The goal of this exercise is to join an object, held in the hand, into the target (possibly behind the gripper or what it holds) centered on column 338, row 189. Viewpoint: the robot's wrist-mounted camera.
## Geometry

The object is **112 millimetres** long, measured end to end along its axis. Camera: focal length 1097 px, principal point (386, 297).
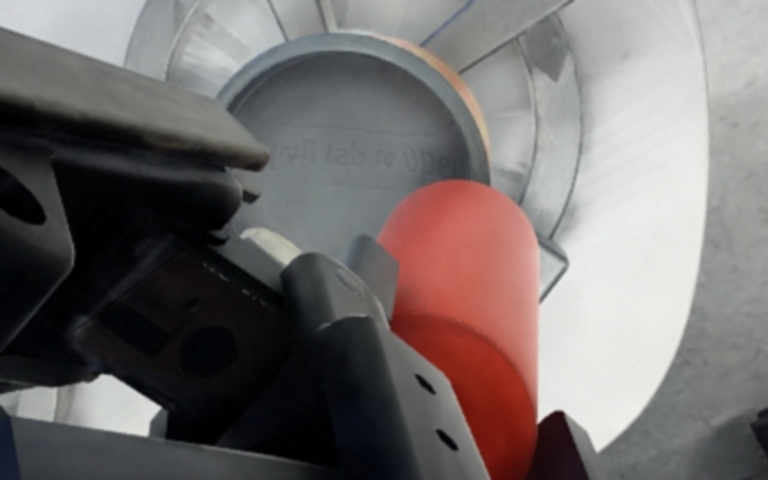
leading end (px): (458, 256)
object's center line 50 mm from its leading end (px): (435, 341)
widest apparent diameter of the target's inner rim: 271 px
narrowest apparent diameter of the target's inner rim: 262 px
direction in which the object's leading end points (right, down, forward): [0.14, -0.32, 0.94]
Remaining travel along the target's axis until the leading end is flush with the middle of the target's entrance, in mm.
Unclear when looking along the axis: about 0 to 24 mm. A look from the side would help.
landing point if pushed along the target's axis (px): (459, 250)
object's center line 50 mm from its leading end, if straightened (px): (449, 322)
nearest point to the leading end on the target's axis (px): (334, 194)
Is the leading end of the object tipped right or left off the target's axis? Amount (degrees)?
right, 3°
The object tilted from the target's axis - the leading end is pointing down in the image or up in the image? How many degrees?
up, 4°
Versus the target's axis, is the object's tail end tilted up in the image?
no
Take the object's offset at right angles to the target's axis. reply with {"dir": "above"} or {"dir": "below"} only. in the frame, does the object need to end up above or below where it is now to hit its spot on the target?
{"dir": "above"}
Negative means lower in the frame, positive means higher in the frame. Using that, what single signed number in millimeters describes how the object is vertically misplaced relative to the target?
-13 mm
